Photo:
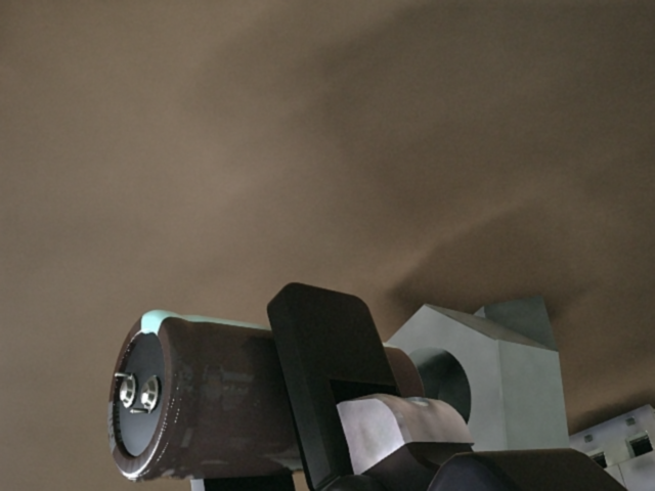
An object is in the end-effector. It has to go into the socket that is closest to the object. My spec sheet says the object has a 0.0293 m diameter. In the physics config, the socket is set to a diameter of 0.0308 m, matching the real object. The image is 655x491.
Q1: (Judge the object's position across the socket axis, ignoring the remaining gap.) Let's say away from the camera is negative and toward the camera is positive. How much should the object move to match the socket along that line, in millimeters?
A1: -13.3 mm

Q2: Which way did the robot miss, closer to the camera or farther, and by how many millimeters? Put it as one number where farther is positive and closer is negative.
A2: -13.3 mm

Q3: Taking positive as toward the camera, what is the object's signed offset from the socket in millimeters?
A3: +13.3 mm

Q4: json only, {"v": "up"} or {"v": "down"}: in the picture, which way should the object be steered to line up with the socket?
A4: {"v": "up"}

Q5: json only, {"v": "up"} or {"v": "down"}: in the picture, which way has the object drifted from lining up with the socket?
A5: {"v": "down"}
